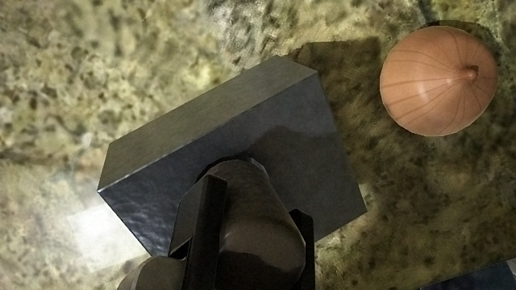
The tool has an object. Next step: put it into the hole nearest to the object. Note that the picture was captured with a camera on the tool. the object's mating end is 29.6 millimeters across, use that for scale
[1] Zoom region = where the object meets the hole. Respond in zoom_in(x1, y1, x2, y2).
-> zoom_in(70, 50, 310, 290)
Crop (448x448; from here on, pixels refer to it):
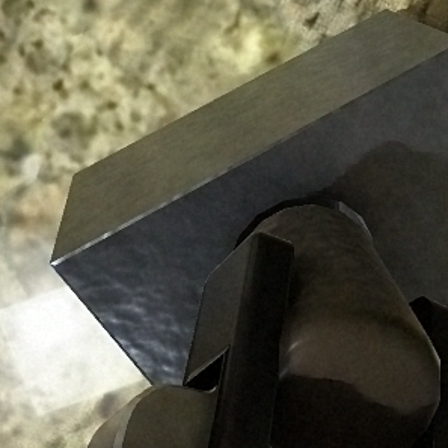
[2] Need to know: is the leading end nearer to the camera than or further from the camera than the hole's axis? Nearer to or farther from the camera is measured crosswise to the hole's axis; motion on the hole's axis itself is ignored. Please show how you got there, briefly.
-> Leading end at [302, 261], hole at [304, 263]
Gap along the axis ≈ 1.9 mm
Pushed straight in, it lands at [301, 257]
Its miss has a component of 7.4 px nearer to the camera
Scale that way ≈ 3.86 px/mm
Offset = 7.4 / 3.86 = 1.9 mm
So: Nearer
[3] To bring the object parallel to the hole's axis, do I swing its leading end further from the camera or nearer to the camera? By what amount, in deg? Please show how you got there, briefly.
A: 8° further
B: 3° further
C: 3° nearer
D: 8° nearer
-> If it were straight, the object would be seen about 32° from end-on
It's seen about 29° from end-on
Its tail end leans 32 - 29 = 3° nearer to the camera, so its leading end points further from the camera
So: C
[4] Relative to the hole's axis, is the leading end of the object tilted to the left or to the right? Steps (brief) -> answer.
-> Leading end at [302, 261]
30 mm back along its center line: [332, 340]
If it were straight, that would be at [340, 344]
The difference has a component of 6.1 px to the left
At about 5.78 px/mm, that's 6.1 / 5.78 = 1.1 mm
Its tail end leans asin(1.1 / 30) = 2° that way, so its leading end points to the right
So: Right
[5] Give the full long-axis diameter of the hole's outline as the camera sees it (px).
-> 149
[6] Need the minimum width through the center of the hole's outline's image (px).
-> 124
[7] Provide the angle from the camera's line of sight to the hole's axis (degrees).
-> 32
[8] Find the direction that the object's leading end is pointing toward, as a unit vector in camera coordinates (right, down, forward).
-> [-0.24, -0.34, 0.91]
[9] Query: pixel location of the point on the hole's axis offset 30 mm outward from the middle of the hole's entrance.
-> [341, 345]
